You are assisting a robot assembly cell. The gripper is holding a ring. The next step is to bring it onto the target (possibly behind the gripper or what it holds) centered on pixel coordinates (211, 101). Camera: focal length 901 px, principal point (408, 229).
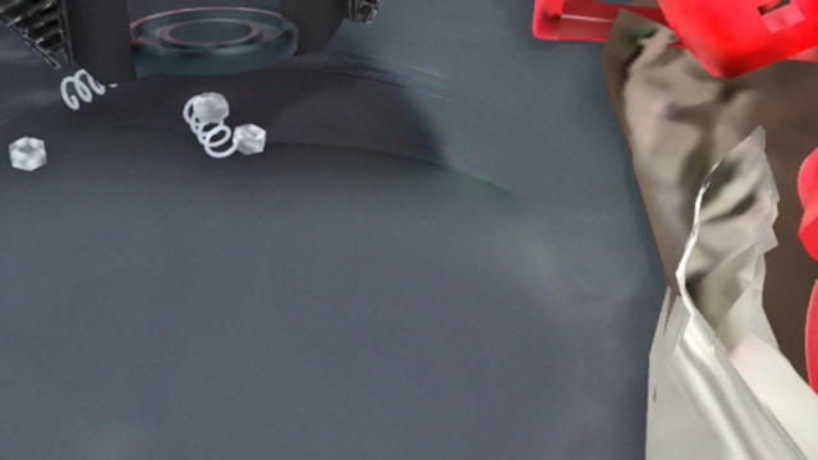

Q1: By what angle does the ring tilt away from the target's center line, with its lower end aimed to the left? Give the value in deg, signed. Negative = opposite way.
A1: -5

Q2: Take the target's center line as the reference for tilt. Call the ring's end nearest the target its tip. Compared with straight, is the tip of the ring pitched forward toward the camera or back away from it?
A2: The tip is pitched forward toward the camera.

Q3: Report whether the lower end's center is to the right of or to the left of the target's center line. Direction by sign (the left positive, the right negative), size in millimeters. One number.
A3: 0

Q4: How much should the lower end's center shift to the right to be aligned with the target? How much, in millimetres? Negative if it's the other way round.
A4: 0
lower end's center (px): (212, 49)
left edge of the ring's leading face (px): (124, 53)
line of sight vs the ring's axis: 74°

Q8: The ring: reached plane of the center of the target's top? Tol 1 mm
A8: no
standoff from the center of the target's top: 18 mm
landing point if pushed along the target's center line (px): (213, 99)
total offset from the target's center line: 1 mm
